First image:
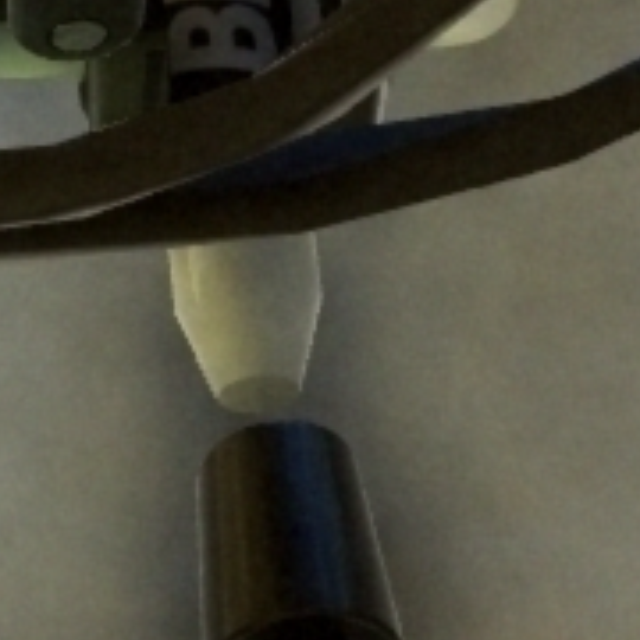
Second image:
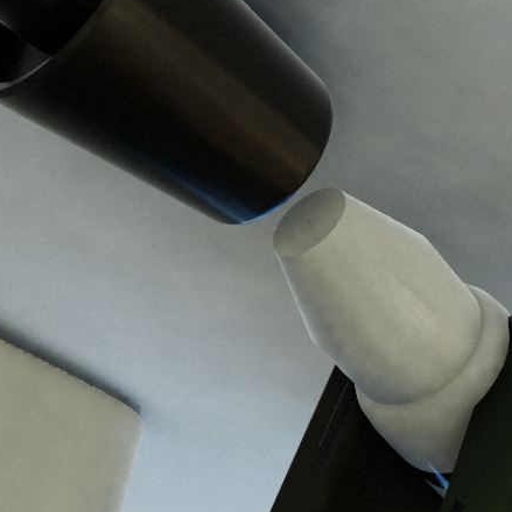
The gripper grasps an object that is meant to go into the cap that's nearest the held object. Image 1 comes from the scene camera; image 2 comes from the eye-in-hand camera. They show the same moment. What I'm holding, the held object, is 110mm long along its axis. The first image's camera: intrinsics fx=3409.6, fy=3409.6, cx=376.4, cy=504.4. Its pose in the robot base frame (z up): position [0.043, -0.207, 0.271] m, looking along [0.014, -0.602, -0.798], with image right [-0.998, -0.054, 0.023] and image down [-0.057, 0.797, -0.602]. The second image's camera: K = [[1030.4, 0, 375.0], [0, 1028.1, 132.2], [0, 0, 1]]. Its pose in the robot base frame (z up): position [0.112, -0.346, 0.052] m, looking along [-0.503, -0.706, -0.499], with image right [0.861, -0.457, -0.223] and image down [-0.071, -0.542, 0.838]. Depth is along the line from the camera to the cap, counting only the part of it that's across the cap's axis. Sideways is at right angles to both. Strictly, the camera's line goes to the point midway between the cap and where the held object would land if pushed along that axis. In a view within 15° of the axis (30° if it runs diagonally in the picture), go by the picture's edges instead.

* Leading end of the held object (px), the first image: [258, 394]
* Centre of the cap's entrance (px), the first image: [276, 469]
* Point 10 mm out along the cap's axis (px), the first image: [264, 390]
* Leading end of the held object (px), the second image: [308, 221]
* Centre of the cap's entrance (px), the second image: [267, 149]
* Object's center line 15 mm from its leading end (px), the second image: [397, 319]
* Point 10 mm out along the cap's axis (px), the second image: [338, 202]
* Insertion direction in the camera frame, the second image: [-0.61, -0.52, -0.60]
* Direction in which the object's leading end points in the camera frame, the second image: [-0.54, -0.68, -0.49]
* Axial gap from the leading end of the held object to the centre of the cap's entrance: 6.1 mm
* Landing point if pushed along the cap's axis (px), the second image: [262, 188]
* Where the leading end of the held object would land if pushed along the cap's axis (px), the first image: [266, 444]
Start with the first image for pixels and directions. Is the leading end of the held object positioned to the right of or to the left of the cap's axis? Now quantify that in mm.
0.6 mm left
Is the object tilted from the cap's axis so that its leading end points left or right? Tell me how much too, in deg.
1° left
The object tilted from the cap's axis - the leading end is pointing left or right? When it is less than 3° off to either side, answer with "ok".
ok
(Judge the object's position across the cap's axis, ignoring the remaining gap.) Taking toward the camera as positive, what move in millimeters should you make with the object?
-4.2 mm
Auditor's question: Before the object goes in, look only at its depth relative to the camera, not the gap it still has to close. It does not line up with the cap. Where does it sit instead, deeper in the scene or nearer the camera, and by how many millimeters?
Nearer the camera, 4.2 mm
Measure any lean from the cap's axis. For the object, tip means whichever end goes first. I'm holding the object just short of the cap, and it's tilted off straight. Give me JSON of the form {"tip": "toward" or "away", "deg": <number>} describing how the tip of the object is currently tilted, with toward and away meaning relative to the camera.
{"tip": "away", "deg": 12}
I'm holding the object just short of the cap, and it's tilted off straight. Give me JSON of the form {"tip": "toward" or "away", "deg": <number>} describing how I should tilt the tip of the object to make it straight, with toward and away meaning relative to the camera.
{"tip": "toward", "deg": 12}
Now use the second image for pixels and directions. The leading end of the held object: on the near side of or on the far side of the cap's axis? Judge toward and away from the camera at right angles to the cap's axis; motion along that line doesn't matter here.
Near side
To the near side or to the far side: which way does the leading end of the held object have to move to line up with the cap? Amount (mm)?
3.0 mm to the far side
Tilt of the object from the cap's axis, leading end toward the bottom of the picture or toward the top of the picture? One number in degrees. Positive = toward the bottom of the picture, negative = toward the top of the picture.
-11
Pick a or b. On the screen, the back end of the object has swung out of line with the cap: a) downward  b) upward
a
